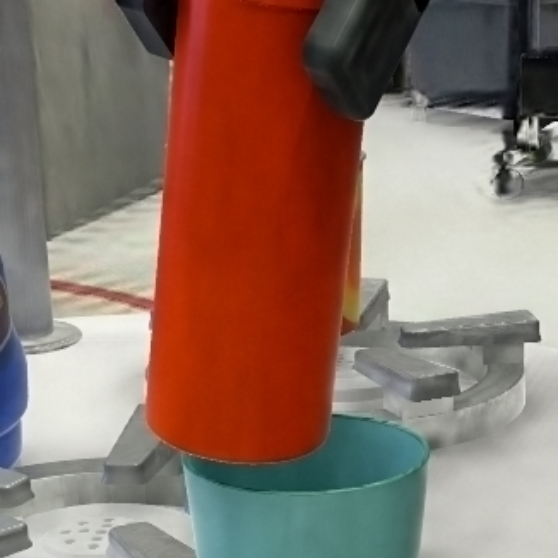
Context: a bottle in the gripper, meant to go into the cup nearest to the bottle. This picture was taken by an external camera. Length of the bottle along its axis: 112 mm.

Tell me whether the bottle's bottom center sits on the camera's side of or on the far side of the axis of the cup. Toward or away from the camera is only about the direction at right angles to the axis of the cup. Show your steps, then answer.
Bottom at x=237, y=426, cup at x=306, y=450
Gap along the axis ≈ 7.9 mm
Pushed straight in, it lands at x=238, y=466
Its miss has a component of 13.4 px towards the camera
Scale that way ≈ 1.69 px/mm
Offset = 13.4 / 1.69 = 7.9 mm
Answer: Camera's side

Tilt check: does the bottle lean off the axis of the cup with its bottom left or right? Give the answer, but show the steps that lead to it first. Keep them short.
Bottom at x=237, y=426
50 mm back along its center line: x=261, y=172
If it were straight, that would be at x=228, y=164
The difference has a component of 33.9 px right
At about 5.59 px/mm, that's 33.9 / 5.59 = 6.1 mm
Its upper end leans asin(6.1 / 50) = 7° that way, so its bottom points left
Answer: Left

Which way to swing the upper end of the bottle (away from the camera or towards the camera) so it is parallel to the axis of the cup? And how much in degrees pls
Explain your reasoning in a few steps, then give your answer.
If it were straight, the bottle would be seen about 72° from end-on
It's seen about 66° from end-on
Its upper end leans 72 - 66 = 6° towards the camera, so its bottom points away from the camera
Answer: 6° away

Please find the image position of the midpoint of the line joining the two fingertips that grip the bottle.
x=236, y=63

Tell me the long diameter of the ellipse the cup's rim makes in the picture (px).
236

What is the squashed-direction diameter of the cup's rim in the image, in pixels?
77

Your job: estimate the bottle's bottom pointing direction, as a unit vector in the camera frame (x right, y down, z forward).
[-0.13, 0.91, 0.40]

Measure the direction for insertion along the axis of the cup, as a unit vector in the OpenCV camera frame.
[0.00, 0.95, 0.32]
